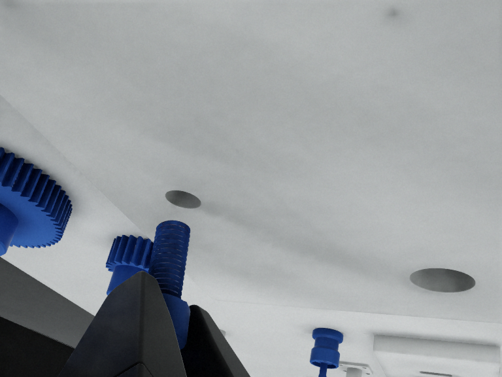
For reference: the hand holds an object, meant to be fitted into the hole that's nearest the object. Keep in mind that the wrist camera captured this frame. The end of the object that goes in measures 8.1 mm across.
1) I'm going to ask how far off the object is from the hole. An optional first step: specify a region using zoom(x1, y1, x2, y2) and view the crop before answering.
zoom(60, 160, 240, 340)
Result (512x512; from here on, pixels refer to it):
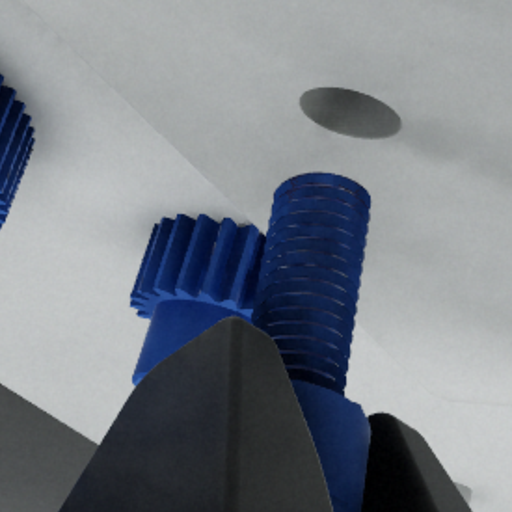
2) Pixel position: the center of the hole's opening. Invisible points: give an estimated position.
[350, 114]
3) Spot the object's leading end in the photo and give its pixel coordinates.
[323, 199]
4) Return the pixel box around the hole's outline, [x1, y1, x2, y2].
[299, 89, 400, 139]
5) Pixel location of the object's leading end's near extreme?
[330, 171]
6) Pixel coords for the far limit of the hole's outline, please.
[344, 135]
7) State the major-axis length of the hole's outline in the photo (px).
103
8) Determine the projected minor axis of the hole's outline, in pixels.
44
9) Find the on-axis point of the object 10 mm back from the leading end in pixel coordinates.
[306, 302]
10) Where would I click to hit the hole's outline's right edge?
[400, 128]
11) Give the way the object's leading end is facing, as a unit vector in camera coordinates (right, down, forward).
[0.05, -0.77, 0.64]
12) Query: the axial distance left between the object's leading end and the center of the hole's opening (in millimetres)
9.6
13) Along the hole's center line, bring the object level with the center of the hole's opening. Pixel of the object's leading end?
[351, 100]
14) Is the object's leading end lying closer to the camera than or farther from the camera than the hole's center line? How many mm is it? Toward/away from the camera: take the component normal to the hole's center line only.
2.9 mm closer
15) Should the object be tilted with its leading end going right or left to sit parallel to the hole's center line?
Right
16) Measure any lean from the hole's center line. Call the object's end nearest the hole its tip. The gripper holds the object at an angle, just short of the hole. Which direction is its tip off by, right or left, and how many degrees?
Left, 6 degrees
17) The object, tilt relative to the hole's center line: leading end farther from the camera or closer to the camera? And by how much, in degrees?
12 degrees farther
